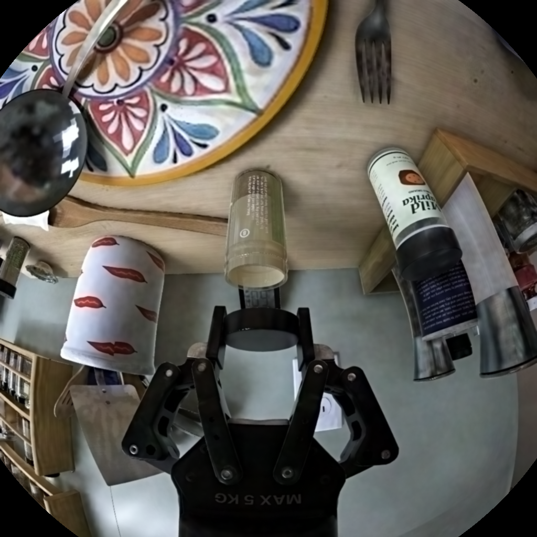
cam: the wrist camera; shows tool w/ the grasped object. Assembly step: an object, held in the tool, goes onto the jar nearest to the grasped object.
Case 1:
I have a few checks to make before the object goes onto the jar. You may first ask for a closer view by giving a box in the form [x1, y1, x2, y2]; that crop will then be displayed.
[190, 220, 340, 370]
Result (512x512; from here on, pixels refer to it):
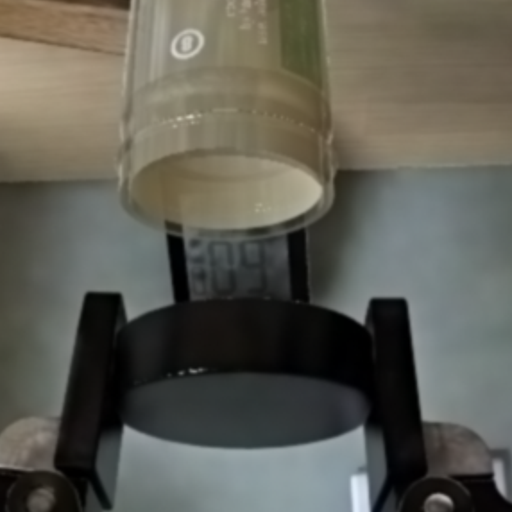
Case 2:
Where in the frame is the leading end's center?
(243, 352)
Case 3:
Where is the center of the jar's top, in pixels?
(226, 201)
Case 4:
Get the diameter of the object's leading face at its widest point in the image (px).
261 px
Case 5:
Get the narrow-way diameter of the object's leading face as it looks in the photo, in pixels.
98 px
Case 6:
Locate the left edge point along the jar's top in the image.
(118, 201)
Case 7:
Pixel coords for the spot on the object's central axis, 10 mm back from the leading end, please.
(243, 401)
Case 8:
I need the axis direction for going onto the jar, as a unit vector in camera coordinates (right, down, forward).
[-0.02, -0.89, 0.46]
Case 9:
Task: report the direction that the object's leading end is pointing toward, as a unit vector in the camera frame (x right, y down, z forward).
[-0.01, -0.81, 0.58]
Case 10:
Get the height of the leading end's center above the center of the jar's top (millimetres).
32.9 mm
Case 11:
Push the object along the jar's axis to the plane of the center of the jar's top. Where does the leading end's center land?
(242, 198)
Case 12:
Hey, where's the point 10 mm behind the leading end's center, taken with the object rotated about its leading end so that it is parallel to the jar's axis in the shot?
(244, 403)
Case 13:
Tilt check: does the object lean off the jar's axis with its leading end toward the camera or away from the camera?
Away
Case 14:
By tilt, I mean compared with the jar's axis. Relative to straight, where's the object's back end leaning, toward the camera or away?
It's leaning toward the camera.
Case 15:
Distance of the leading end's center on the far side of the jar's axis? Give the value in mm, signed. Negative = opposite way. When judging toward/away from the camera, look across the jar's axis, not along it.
-1.4
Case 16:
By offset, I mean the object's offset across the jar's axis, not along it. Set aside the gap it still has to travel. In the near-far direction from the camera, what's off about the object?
It's too near the camera.
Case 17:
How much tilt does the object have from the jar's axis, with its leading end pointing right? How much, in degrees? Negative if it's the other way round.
+1
